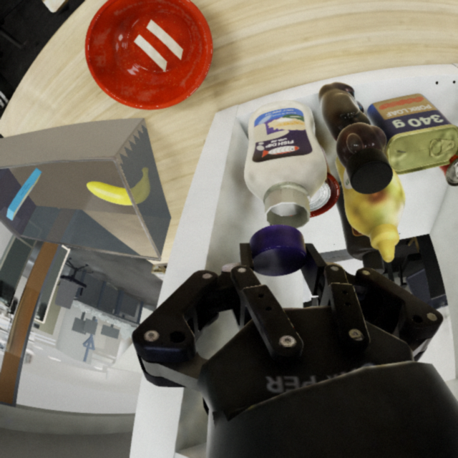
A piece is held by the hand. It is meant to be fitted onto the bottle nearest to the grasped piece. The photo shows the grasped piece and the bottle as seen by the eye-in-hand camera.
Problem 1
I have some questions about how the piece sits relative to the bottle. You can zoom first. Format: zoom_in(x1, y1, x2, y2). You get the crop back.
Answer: zoom_in(200, 180, 320, 300)
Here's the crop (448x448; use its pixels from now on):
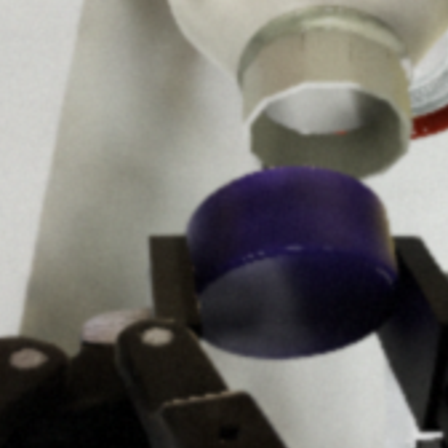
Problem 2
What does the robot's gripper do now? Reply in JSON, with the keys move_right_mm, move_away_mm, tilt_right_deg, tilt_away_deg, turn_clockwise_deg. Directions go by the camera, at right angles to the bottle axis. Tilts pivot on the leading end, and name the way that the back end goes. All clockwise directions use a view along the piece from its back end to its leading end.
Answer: {"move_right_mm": 8.8, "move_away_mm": 0.1, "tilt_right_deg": -6, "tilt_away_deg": 3, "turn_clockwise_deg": 0}
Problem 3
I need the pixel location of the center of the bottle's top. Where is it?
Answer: (327, 138)
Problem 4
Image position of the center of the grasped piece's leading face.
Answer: (285, 232)
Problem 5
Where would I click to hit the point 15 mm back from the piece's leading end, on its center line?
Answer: (292, 299)
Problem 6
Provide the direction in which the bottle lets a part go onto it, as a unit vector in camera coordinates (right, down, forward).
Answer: [0.11, -0.83, 0.55]
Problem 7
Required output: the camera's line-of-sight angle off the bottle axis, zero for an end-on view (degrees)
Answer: 53.0°
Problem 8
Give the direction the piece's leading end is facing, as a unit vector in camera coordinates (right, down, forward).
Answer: [0.02, -0.79, 0.62]
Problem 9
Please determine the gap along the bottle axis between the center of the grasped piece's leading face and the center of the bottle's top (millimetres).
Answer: 22.5 mm
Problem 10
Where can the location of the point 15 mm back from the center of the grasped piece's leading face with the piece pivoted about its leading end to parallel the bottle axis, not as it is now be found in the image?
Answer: (284, 302)
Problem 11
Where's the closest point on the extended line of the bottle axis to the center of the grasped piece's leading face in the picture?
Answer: (330, 232)
